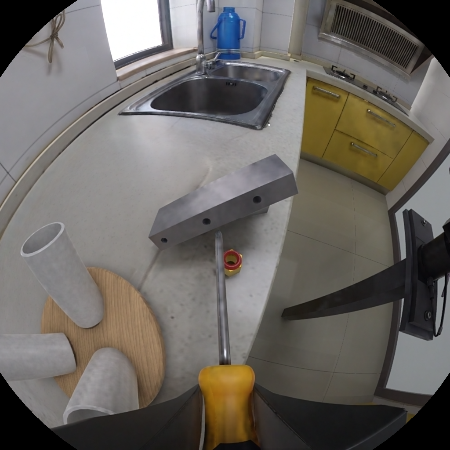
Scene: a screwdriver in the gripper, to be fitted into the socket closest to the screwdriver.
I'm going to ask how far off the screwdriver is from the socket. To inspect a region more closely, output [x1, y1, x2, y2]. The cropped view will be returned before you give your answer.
[180, 180, 280, 280]
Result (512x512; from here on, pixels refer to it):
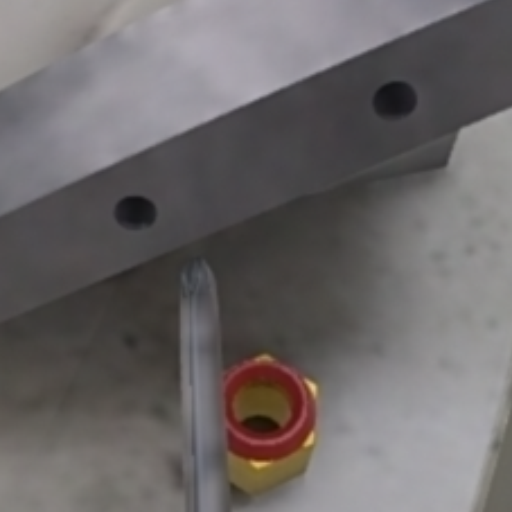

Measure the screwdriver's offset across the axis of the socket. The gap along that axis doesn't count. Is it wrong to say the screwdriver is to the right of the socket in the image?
No

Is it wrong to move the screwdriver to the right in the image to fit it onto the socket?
Yes

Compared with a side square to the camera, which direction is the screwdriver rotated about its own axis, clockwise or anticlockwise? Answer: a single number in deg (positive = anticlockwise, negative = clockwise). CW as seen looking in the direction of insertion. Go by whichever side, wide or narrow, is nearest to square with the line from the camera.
25.6

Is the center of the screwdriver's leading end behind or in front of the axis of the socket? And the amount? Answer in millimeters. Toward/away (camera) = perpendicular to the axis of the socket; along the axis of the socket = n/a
4.8 mm behind

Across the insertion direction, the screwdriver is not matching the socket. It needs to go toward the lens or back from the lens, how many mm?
Toward the lens, 4.8 mm.

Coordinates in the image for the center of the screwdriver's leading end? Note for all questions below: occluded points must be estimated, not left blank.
(197, 255)

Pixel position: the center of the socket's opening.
(135, 213)

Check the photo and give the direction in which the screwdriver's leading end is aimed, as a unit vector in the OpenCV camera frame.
[-0.05, -0.63, 0.78]

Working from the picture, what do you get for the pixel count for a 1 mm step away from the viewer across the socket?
5.0

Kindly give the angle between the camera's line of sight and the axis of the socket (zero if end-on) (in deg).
37.4

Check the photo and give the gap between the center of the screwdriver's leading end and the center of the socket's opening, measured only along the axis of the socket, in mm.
5.0

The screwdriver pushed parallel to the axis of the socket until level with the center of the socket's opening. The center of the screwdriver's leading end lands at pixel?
(196, 236)

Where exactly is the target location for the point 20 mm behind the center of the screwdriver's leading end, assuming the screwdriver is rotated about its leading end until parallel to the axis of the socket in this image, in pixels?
(201, 345)
